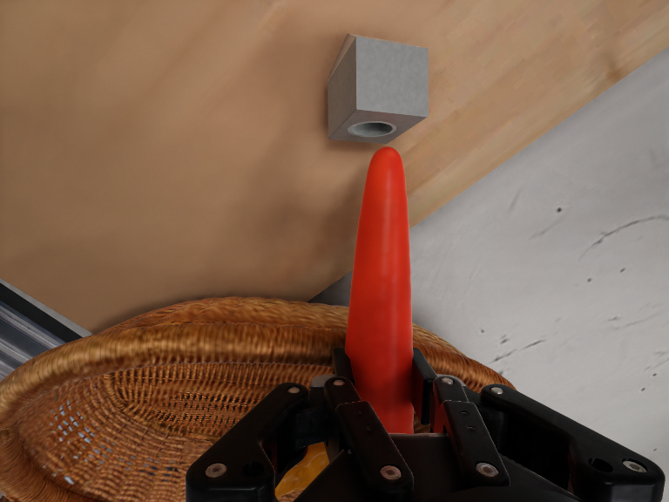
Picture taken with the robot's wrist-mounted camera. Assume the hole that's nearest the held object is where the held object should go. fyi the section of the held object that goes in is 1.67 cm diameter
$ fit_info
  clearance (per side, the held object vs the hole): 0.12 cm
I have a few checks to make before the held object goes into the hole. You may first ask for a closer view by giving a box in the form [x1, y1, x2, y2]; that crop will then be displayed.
[290, 100, 470, 280]
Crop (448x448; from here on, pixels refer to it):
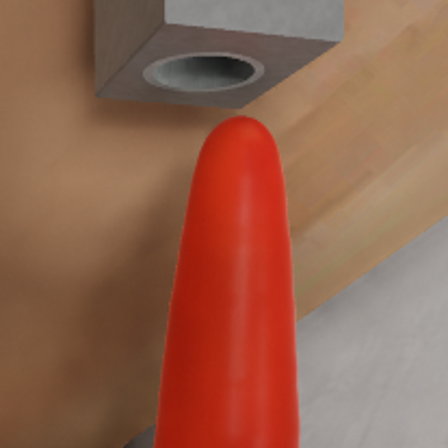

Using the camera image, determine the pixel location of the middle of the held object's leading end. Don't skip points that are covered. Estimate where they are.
[240, 115]

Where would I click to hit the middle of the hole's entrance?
[203, 73]

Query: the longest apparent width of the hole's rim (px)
102

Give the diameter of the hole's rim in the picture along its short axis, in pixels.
33

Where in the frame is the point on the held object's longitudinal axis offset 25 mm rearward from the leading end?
[237, 251]

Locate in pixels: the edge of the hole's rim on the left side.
[152, 75]

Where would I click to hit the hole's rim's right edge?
[254, 71]

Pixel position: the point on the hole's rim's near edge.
[202, 55]

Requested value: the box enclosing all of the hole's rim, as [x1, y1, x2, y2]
[152, 55, 254, 89]

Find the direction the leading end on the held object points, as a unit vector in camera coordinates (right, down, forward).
[-0.01, -0.98, -0.19]

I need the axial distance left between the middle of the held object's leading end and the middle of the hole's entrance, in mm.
8.5

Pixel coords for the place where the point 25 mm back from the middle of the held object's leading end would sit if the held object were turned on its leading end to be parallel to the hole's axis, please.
[241, 250]

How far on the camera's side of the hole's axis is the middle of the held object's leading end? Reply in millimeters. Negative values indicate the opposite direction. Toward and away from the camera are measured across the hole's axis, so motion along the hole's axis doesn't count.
1.0

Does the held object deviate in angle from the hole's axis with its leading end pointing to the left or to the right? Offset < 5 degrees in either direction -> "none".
none

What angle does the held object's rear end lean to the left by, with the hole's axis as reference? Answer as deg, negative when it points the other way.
1

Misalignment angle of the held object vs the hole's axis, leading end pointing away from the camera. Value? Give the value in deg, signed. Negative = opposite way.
-11

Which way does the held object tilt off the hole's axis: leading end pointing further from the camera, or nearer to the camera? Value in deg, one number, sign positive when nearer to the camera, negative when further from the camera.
11

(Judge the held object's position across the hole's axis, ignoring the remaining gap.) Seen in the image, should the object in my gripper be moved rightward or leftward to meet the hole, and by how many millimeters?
Leftward, 6.8 mm
